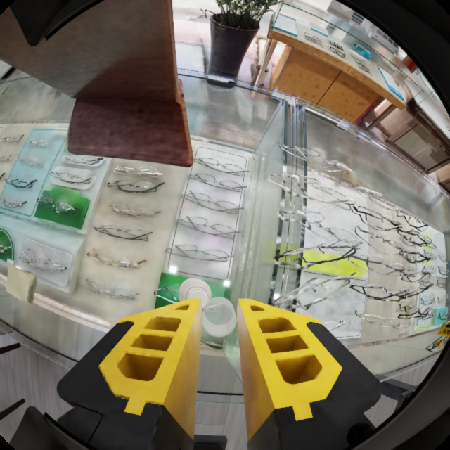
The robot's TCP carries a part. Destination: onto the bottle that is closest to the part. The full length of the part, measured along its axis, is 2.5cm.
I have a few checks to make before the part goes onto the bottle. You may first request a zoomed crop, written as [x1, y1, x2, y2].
[160, 260, 260, 360]
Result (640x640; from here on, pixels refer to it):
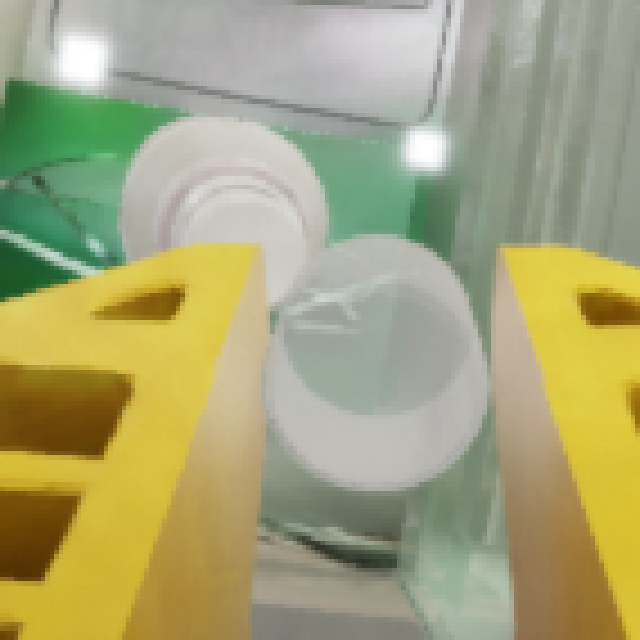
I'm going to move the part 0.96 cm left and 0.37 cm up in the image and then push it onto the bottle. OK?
Not yet. Tilt the part's back end 9 deg right, pivoting on its leading end. Then make that move, and slide it straight on.
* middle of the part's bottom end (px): (377, 326)
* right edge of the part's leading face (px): (472, 326)
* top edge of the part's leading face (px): (377, 234)
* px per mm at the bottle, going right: 9.6
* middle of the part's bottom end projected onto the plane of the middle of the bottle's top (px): (339, 290)
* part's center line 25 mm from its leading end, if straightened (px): (432, 378)
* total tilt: 9 deg
